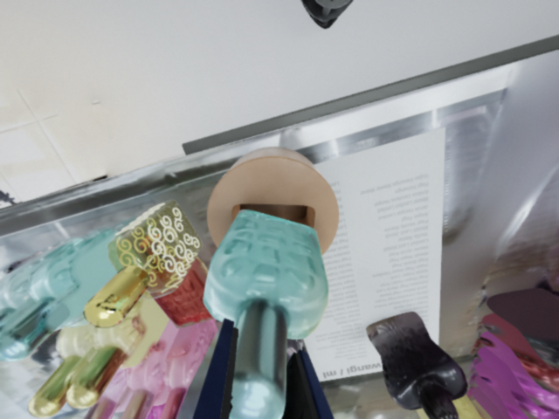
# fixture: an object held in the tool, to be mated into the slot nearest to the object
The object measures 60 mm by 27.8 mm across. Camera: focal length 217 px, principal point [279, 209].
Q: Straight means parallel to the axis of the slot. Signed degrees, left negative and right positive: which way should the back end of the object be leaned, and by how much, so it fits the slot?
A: +4°
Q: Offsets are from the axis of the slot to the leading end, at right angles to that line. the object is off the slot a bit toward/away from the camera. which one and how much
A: away, 5.5 mm
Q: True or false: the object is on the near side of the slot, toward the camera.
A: False
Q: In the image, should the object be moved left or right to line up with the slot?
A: Left
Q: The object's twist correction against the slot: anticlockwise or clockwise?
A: The twist correction is anticlockwise.
